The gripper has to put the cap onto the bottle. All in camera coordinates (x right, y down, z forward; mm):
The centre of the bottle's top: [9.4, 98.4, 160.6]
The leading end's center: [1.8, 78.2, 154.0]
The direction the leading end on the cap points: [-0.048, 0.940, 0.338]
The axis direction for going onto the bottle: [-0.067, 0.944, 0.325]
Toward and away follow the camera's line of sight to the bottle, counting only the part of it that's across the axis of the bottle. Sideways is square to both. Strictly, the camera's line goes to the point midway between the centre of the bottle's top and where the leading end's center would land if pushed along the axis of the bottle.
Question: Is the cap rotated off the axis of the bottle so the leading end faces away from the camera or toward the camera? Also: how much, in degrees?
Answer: Away, 0.9 degrees
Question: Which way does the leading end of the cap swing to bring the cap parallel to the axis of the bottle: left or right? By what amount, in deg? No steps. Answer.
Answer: Left, 1.0 degrees
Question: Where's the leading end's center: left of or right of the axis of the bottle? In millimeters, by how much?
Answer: Left, 9.0 mm
